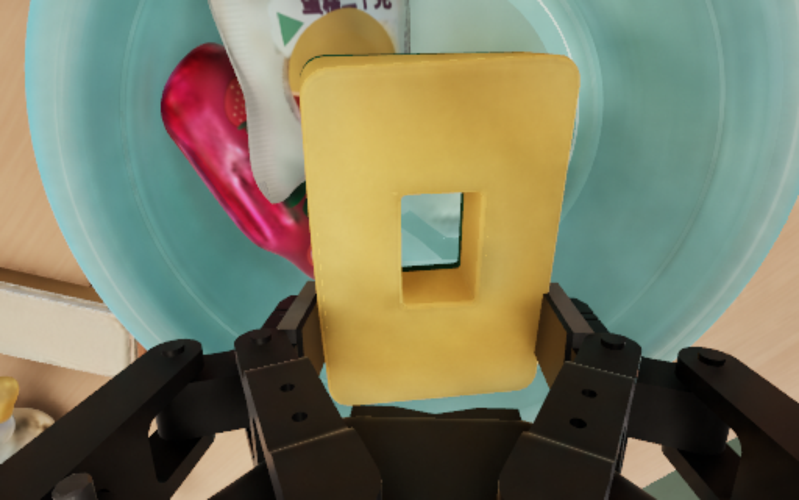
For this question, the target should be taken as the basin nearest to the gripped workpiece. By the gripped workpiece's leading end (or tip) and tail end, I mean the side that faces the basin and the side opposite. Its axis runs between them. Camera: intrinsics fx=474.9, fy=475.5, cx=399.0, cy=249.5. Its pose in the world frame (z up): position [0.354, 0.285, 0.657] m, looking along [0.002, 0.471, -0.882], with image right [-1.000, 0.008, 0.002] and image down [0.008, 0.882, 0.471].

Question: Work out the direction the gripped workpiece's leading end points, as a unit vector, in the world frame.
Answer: [0.12, -0.01, -0.99]
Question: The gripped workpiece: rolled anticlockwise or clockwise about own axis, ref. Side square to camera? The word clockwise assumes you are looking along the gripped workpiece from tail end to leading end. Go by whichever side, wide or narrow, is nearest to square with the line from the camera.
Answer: Clockwise
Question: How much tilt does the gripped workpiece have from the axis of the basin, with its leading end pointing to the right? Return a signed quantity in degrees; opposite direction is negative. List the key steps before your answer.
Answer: Leading end at [423, 223]
20 mm back along its center line: [435, 254]
If it were straight, that would be at [427, 254]
The difference has a component of 8.2 px to the right
At about 3.61 px/mm, that's 8.2 / 3.61 = 2.3 mm
Its tail end leans asin(2.3 / 20) = 7° that way, so its leading end points to the left
So: -7
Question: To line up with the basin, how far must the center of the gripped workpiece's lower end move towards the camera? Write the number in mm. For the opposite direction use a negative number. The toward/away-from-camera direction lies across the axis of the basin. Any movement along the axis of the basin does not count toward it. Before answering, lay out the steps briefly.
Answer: Leading end at [423, 223], basin at [421, 193]
Gap along the axis ≈ 15.3 mm
Pushed straight in, it lands at [421, 204]
Its miss has a component of 10.8 px further from the camera
Scale that way ≈ 2.73 px/mm
Offset = 10.8 / 2.73 = 4.0 mm
So: 4.0
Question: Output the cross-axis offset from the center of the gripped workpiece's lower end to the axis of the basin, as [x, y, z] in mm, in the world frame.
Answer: [0.2, -4.0, 0.0]
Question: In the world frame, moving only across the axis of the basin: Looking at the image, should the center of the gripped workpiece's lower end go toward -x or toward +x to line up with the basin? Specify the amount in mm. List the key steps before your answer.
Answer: Move to the right ≈ 0.3 mm, along [-0.99, -0.12, 0.00]
Move further from the camera ≈ -4.0 mm, along [-0.12, 0.99, 0.00]
x: 0.3 × -0.99 + -4.0 × -0.12 = 0.2 mm
So: +x, 0.2 mm
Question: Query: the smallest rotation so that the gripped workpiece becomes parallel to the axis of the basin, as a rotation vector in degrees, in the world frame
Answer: [0, 7, 0]
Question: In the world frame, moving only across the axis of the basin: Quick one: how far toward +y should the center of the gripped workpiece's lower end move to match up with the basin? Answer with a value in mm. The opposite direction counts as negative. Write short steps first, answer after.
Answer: Move to the right ≈ 0.3 mm, along [-0.99, -0.12, 0.00]
Move further from the camera ≈ -4.0 mm, along [-0.12, 0.99, 0.00]
y: 0.3 × -0.12 + -4.0 × 0.99 = -4.0 mm
So: -4.0
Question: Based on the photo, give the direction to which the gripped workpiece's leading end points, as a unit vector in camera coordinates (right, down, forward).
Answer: [-0.12, -0.47, 0.87]
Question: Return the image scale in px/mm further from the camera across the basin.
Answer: 2.8
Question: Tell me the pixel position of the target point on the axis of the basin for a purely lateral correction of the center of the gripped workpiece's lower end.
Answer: [423, 211]
